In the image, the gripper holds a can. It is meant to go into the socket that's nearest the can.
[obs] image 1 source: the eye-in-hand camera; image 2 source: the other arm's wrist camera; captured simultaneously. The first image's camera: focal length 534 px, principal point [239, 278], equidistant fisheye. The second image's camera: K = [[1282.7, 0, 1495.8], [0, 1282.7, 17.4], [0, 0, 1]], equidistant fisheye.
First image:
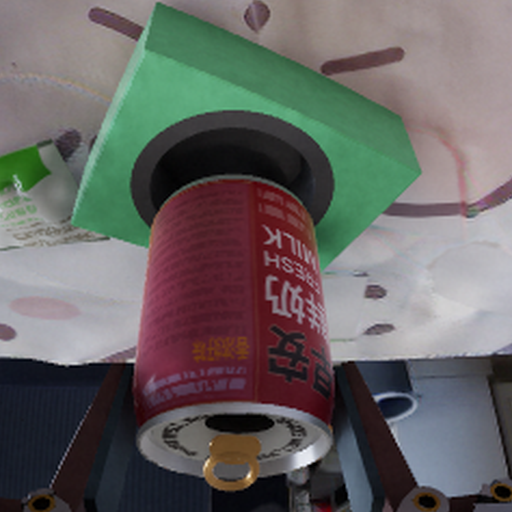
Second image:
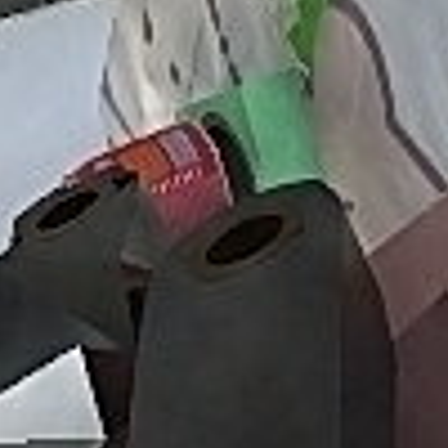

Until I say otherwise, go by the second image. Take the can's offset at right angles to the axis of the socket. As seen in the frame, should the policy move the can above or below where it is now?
Below
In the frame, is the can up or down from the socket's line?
It's up from the line in the frame.
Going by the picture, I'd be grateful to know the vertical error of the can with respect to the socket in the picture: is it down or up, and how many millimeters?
Up, 9 mm
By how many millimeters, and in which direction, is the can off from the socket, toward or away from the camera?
4 mm away from the camera
